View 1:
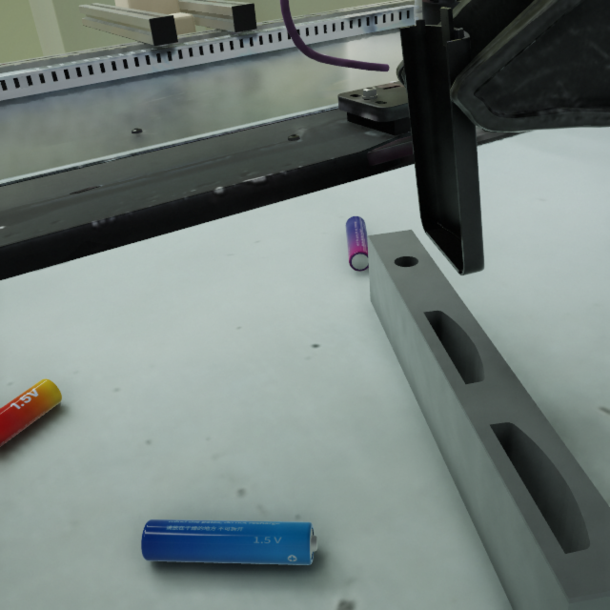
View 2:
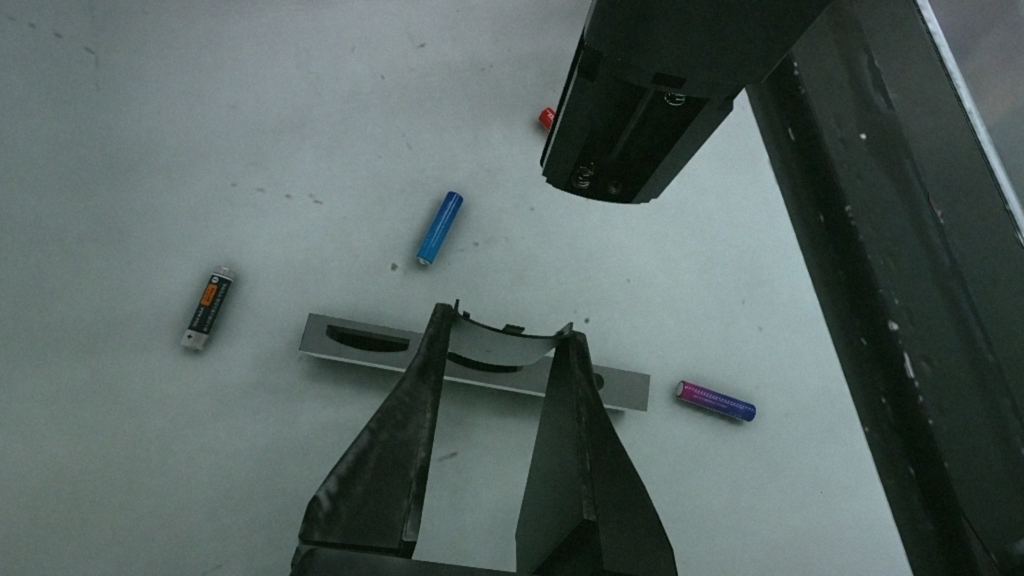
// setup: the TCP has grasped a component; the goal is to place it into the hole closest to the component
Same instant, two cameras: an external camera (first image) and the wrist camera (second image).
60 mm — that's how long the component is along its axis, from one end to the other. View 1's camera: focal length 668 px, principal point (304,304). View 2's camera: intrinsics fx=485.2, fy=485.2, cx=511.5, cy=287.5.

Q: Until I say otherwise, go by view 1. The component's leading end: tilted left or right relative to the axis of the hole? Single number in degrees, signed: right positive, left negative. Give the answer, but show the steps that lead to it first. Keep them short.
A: Leading end at (456,249)
50 mm back along its center line: (439,56)
If it were straight, that would be at (461,55)
The difference has a component of 21.1 px left
At about 4.38 px/mm, that's 21.1 / 4.38 = 4.8 mm
Its back end leans asin(4.8 / 50) = 6° that way, so its leading end points right
Answer: 6

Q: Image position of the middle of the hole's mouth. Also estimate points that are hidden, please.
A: (457,342)

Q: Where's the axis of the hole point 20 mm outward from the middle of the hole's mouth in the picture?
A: (458,282)

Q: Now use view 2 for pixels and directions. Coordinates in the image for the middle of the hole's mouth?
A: (483,361)

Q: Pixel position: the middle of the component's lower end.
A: (489,354)

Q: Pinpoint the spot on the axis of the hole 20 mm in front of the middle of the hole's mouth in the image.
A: (486,358)

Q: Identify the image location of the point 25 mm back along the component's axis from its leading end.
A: (498,342)

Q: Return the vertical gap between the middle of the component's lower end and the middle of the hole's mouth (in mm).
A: 29.9

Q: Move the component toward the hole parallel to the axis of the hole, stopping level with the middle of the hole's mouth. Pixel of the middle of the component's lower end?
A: (484,360)

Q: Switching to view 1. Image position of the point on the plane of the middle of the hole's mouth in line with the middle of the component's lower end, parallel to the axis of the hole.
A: (454,342)

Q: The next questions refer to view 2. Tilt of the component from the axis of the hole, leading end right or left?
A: left

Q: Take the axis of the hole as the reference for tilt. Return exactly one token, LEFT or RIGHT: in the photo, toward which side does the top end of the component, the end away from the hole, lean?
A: RIGHT
